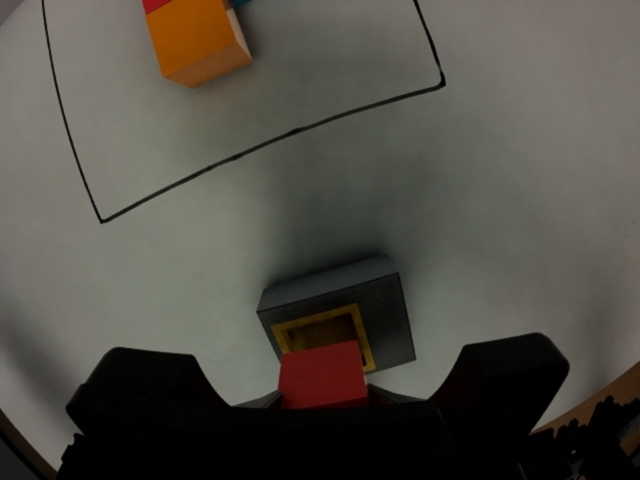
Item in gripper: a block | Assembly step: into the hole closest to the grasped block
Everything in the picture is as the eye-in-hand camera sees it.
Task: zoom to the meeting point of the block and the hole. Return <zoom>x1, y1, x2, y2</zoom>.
<zoom>240, 280, 390, 430</zoom>
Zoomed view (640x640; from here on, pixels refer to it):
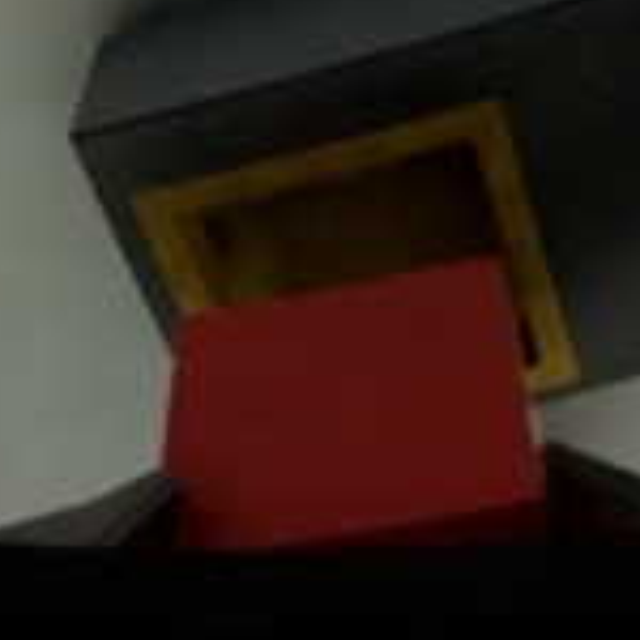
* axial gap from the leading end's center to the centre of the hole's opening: 20.0 mm
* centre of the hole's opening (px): (365, 296)

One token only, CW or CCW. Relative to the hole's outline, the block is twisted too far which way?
CW

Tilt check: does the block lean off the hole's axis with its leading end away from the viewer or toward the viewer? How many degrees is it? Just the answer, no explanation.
2.1° toward

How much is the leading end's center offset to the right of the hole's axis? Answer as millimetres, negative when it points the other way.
0.4

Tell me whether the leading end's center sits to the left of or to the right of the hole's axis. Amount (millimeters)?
0.4 mm right

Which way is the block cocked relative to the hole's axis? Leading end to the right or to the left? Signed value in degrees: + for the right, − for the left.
-0.1
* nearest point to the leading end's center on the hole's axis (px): (369, 388)

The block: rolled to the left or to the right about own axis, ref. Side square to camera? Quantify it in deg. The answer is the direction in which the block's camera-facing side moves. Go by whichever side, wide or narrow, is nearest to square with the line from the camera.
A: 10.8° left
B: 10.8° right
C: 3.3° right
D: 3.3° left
A
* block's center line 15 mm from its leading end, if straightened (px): (377, 480)
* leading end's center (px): (373, 399)

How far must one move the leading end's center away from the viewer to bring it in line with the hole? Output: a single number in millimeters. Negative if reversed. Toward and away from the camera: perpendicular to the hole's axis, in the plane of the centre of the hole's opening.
-1.9

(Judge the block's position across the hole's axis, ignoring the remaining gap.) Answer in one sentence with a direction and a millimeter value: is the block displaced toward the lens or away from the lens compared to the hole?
It is displaced 1.9 mm away from the lens.
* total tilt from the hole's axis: 2.1°
